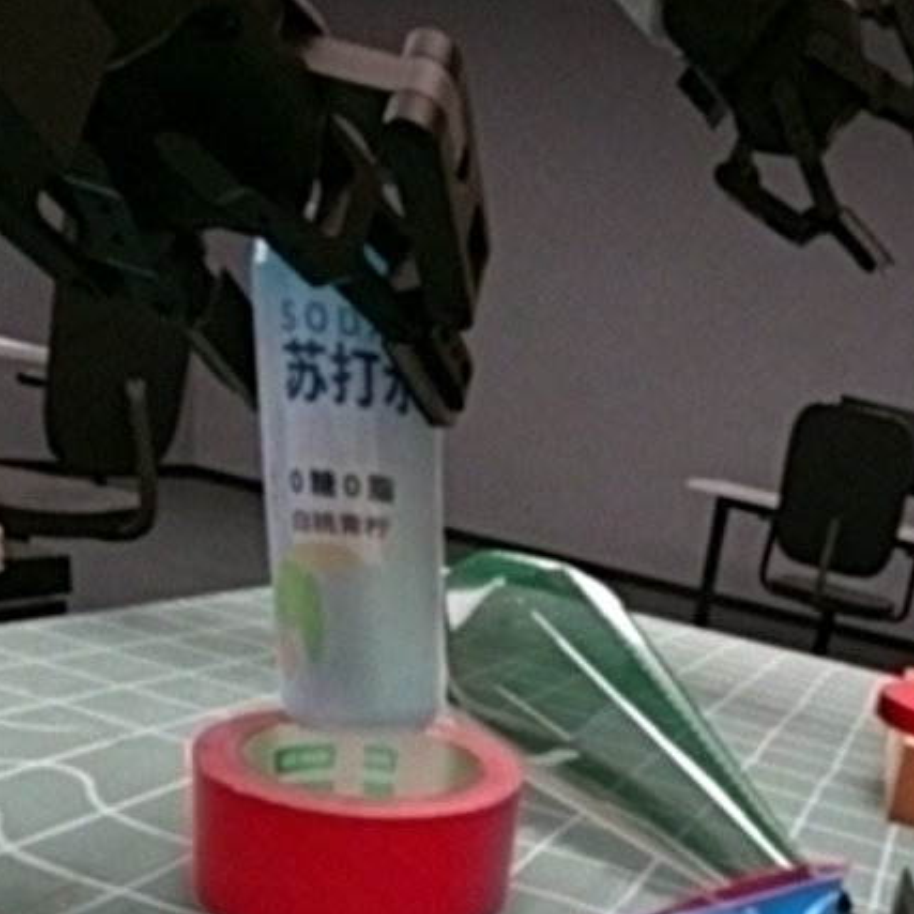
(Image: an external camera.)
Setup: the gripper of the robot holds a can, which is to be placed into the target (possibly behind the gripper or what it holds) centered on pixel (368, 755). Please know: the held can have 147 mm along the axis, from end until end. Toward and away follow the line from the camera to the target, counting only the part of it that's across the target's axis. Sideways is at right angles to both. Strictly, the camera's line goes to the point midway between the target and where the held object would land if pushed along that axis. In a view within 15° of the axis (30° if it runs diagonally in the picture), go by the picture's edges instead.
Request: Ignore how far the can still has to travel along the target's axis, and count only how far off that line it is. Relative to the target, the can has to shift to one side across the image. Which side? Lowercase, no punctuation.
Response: right
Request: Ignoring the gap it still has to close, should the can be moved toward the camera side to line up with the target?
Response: Yes
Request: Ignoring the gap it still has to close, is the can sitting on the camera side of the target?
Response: No
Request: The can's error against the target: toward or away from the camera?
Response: Away
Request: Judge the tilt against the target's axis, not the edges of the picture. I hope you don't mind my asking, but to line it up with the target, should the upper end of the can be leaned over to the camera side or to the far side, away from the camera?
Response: Camera side
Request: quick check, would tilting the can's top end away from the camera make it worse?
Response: yes
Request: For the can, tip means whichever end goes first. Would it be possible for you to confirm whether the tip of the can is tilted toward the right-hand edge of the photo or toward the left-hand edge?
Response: It is tilted toward the right-hand edge.
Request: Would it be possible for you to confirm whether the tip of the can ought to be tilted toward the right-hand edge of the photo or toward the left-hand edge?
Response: It ought to be tilted toward the left-hand edge.
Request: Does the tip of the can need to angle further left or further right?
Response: Further left
